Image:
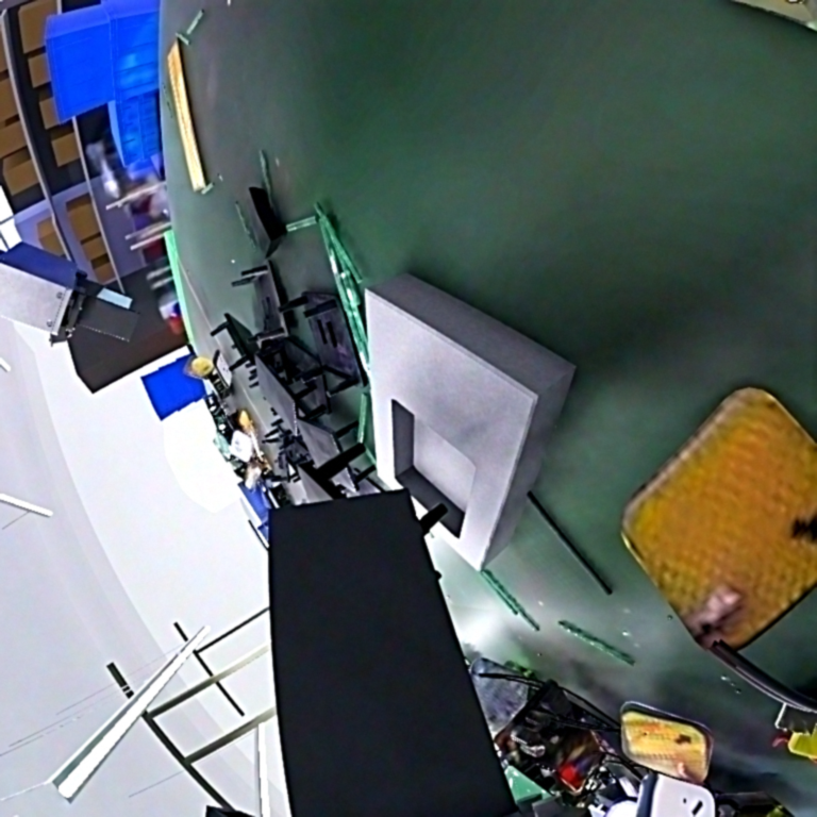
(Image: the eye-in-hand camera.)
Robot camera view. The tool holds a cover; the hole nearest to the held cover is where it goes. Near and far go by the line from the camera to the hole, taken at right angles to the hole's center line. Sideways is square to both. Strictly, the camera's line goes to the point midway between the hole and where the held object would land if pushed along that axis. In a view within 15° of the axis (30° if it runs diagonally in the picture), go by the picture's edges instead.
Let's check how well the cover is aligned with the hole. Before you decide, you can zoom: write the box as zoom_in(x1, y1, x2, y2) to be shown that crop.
zoom_in(270, 330, 640, 700)
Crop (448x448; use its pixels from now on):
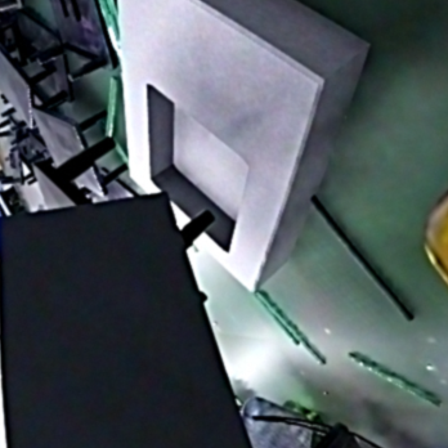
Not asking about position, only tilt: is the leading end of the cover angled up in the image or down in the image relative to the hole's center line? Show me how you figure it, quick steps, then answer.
Leading end at x=160, y=224
10 mm back along its center line: x=129, y=250
If it were straight, that would be at x=127, y=248
The difference has a component of 3.1 px down in the image
At about 4.41 px/mm, that's 3.1 / 4.41 = 0.7 mm
Its back end leans asin(0.7 / 10) = 4° that way, so its leading end points up in the image
Final answer: up
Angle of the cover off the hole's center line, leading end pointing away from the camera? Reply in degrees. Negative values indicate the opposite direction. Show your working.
Leading end at x=160, y=224
10 mm back along its center line: x=129, y=250
If it were straight, that would be at x=127, y=248
The difference has a component of 0.4 px closer to the camera
At about 1.13 px/mm, that's 0.4 / 1.13 = 0.4 mm
Its back end leans asin(0.4 / 10) = 2° that way, so its leading end points farther from the camera
Final answer: 2
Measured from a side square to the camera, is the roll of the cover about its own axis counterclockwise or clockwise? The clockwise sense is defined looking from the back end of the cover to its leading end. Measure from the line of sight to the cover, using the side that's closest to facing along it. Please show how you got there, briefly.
Across its leading end, its midline runs from x=116, y=187 to x=211, y=264
Square to the camera, that would run from x=117, y=173 to x=205, y=274
So it's rolled about 26° counterclockwise
Final answer: counterclockwise
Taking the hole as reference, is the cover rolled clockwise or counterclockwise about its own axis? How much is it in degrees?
3° counterclockwise
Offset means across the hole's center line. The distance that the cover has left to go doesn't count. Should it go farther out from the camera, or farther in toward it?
Farther out from the camera, 19.2 mm.
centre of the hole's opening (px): x=190, y=174
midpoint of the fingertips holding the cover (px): x=98, y=286
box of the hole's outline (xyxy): [146, 80, 249, 256]
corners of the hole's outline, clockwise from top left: x=146, y=80, x=249, y=164, x=229, y=256, x=149, y=181
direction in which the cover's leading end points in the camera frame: [0.70, -0.49, 0.51]
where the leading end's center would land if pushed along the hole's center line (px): x=230, y=173
